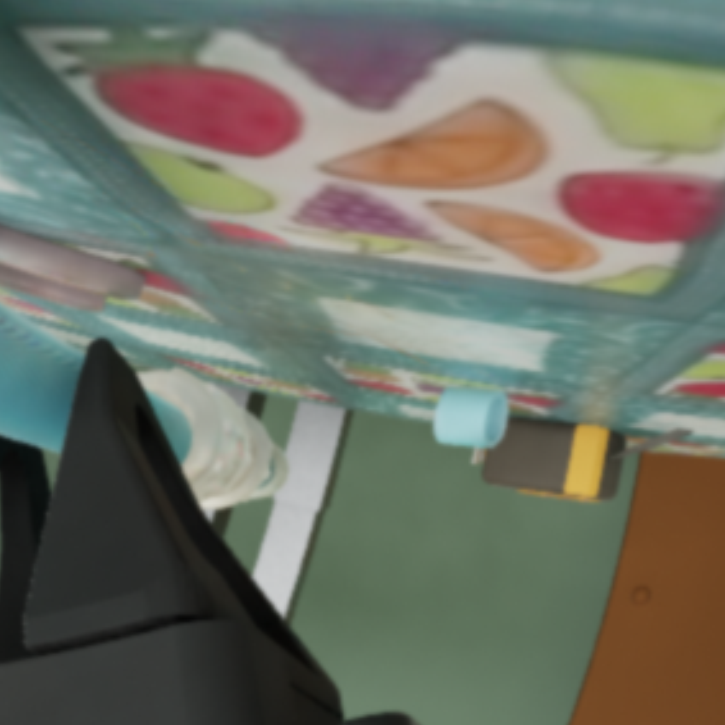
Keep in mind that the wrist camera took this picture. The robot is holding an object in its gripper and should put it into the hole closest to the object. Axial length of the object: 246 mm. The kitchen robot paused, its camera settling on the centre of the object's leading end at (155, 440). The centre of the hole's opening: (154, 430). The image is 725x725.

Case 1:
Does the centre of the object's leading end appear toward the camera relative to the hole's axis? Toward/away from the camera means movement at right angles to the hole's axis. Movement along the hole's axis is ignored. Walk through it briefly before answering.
Leading end at (155, 440), hole at (154, 430)
Gap along the axis ≈ 8.3 mm
Pushed straight in, it lands at (164, 443)
Its miss has a component of 14.7 px toward the camera
Scale that way ≈ 3.51 px/mm
Offset = 14.7 / 3.51 = 4.2 mm
So: Yes
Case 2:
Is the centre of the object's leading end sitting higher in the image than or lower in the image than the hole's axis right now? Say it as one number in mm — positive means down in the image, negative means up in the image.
2.3
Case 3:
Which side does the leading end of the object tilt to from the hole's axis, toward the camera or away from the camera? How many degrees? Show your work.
If it were straight, the object would be seen about 17° from end-on
It's seen about 24° from end-on
Its tail end leans 24 - 17 = 7° away from the camera, so its leading end points toward the camera
So: Toward, 7 degrees
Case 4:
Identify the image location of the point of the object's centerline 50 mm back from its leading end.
(64, 400)
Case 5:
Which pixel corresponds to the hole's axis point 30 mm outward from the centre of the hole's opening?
(118, 414)
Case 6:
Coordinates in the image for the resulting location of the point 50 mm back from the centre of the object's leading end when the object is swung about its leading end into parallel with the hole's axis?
(86, 411)
